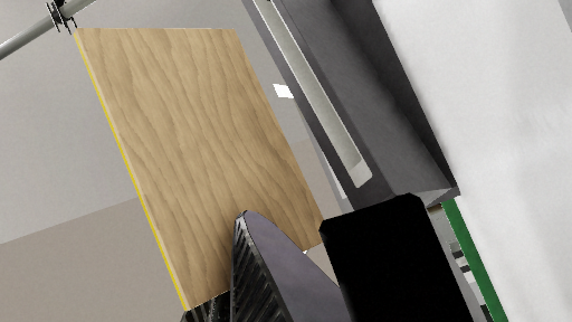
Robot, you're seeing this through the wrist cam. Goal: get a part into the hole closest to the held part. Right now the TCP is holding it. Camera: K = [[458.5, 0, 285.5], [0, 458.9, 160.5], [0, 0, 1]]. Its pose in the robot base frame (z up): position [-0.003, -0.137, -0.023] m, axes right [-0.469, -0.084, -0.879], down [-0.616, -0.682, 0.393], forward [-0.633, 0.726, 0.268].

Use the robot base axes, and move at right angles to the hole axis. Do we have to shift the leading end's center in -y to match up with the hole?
no

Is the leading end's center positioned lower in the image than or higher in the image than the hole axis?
lower

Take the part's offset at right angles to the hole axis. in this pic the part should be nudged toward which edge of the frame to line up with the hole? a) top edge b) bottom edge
a

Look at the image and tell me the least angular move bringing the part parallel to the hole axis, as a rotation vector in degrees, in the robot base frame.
[-3, 4, 9]

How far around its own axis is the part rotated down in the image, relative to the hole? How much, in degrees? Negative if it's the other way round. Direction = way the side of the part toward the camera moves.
11

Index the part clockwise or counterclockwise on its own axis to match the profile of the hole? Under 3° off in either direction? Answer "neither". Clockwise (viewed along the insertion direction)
counterclockwise

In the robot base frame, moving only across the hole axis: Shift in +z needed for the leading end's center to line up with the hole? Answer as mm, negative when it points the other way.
-8.7

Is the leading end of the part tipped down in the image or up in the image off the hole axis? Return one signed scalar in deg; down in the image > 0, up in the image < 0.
-10

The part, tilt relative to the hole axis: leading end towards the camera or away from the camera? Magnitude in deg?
away, 4°

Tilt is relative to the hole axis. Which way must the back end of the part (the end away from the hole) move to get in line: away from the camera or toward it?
Away from the camera

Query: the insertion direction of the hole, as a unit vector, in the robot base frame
[-0.76, 0.45, -0.47]
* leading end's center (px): (279, 130)
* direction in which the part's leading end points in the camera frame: [0.69, -0.20, 0.70]
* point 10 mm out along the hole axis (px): (277, 64)
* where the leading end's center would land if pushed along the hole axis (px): (298, 131)
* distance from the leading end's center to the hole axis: 19.9 mm
